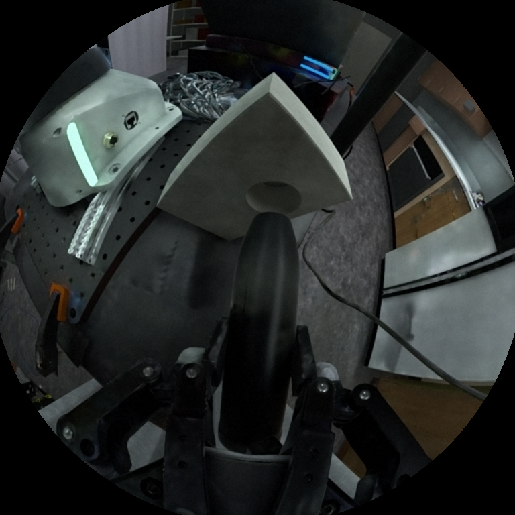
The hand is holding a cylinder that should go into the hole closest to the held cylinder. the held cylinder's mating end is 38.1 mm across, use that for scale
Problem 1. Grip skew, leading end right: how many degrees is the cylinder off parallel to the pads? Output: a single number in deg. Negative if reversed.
-1
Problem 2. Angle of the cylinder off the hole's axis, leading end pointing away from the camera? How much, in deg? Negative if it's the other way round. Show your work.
If it were straight, the cylinder would be seen about 58° from end-on
It's seen about 63° from end-on
Its rear end leans 63 - 58 = 5° away from the camera, so its leading end points toward the camera
Answer: -5
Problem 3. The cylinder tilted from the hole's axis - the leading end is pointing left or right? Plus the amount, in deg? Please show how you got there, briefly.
Leading end at [271, 219]
50 mm back along its center line: [265, 297]
If it were straight, that would be at [264, 296]
The difference has a component of 1.1 px right
At about 1.75 px/mm, that's 1.1 / 1.75 = 0.6 mm
Its rear end leans asin(0.6 / 50) = 1° that way, so its leading end points left
Answer: 1° left
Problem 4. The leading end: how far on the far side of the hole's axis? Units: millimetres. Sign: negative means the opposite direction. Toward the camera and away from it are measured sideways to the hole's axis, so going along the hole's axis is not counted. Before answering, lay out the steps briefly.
Leading end at [271, 219], hole at [273, 199]
Gap along the axis ≈ 16.6 mm
Pushed straight in, it lands at [273, 199]
Its miss has a component of 0.1 px away from the camera
Scale that way ≈ 0.87 px/mm
Offset = 0.1 / 0.87 = 0.1 mm
Answer: 0.1
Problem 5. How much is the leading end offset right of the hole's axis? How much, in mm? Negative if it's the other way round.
-0.1
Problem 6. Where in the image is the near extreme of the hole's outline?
[275, 180]
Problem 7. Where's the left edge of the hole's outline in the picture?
[246, 197]
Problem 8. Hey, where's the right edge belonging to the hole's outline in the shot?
[301, 202]
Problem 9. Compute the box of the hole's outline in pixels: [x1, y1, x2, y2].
[246, 180, 301, 214]
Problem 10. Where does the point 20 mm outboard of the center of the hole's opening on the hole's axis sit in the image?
[271, 224]
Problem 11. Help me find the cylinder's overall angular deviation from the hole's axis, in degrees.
4
